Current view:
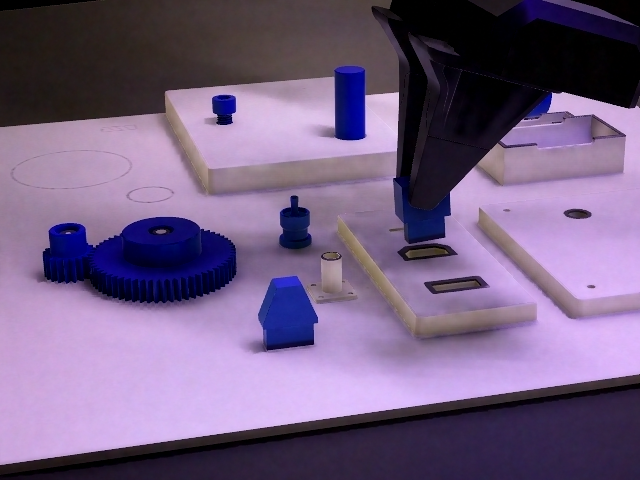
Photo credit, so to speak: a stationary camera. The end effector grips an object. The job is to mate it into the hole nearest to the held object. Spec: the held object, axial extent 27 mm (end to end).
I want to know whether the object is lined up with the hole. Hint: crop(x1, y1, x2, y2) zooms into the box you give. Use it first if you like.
crop(370, 180, 470, 280)
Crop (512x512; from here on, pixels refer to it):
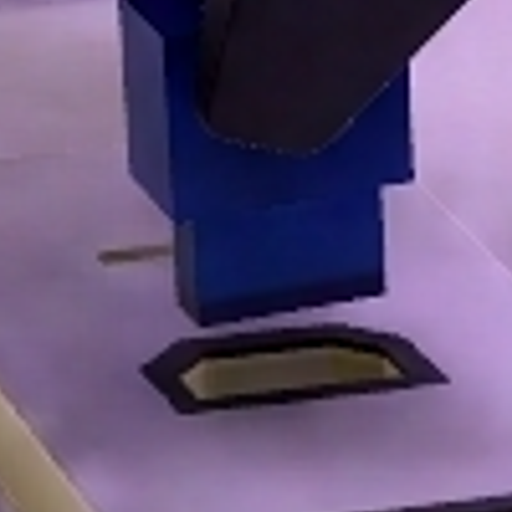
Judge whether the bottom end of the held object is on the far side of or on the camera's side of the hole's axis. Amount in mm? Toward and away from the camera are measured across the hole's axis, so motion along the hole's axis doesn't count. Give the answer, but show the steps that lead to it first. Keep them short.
Bottom at x=277, y=294, hole at x=285, y=365
Gap along the axis ≈ 6.5 mm
Pushed straight in, it lands at x=277, y=367
Its miss has a component of 2.1 px towards the camera
Scale that way ≈ 4.57 px/mm
Offset = 2.1 / 4.57 = 0.5 mm
Answer: camera's side, 0.5 mm
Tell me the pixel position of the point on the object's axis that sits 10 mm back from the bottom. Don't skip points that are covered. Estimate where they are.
x=271, y=182
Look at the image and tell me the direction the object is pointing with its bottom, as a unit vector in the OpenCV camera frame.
[0.08, 0.92, 0.38]
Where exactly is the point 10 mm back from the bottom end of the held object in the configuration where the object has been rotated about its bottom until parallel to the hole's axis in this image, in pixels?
x=279, y=181
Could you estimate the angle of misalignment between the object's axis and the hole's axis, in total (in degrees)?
4 deg
